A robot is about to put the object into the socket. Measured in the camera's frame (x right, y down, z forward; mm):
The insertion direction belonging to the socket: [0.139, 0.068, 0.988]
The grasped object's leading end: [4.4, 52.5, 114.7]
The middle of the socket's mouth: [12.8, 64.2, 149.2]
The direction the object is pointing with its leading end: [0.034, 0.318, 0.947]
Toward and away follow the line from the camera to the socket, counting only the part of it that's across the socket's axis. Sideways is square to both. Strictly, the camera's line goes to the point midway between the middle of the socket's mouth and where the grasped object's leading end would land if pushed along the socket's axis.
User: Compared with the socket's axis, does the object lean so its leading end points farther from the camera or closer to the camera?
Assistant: Farther
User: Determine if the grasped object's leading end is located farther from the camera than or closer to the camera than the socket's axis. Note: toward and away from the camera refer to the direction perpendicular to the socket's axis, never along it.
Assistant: Closer
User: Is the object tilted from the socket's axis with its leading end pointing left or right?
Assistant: Left
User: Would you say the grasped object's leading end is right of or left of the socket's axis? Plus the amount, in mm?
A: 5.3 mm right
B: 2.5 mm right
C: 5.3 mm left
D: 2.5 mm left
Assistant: C
